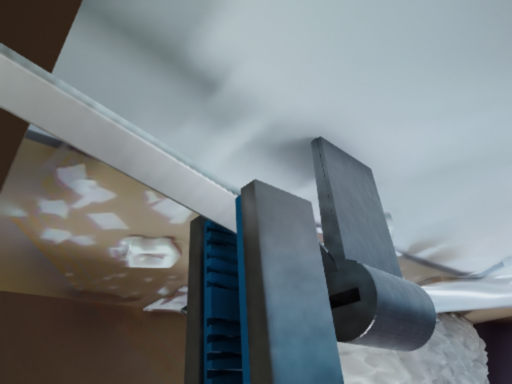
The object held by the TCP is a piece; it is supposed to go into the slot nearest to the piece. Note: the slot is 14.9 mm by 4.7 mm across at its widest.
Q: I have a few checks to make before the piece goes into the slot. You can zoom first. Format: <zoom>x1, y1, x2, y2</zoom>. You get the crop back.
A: <zoom>270, 210, 400, 340</zoom>
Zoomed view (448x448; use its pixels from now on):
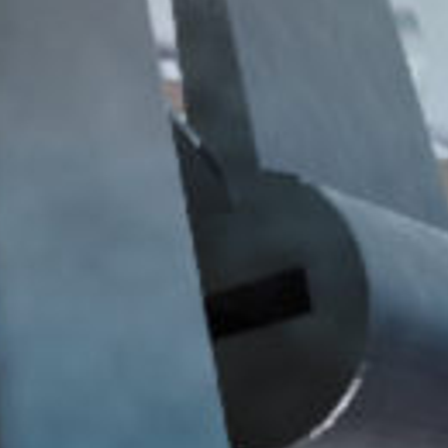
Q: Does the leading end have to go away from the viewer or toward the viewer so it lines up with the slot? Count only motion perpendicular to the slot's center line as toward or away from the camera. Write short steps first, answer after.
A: Leading end at (236,214), slot at (247,307)
Gap along the axis ≈ 6.4 mm
Pushed straight in, it lands at (273,226)
Its miss has a component of 6.9 px toward the viewer
Scale that way ≈ 8.17 px/mm
Offset = 6.9 / 8.17 = 0.8 mm
Final answer: away
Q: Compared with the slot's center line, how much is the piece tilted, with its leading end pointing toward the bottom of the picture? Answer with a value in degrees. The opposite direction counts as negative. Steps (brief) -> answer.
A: Leading end at (236,214)
10 mm back along its center line: (169,176)
If it were straight, that would be at (173,193)
The difference has a component of 16.0 px toward the top of the picture
At about 10.49 px/mm, that's 16.0 / 10.49 = 1.5 mm
Its tail end leans asin(1.5 / 10) = 9° that way, so its leading end points toward the bottom of the picture
Final answer: 9
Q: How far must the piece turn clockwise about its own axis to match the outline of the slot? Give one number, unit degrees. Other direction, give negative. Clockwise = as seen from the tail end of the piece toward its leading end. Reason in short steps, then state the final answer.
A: Across its leading end, its midline runs from (230,218) to (242,209)
Matched to the slot, that would run from (230,216) to (242,211)
So it's rolled about 17° anticlockwise
Final answer: 17
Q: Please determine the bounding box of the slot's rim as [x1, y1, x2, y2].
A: [186, 265, 313, 346]
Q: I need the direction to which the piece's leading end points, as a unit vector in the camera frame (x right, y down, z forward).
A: [0.75, 0.47, 0.47]
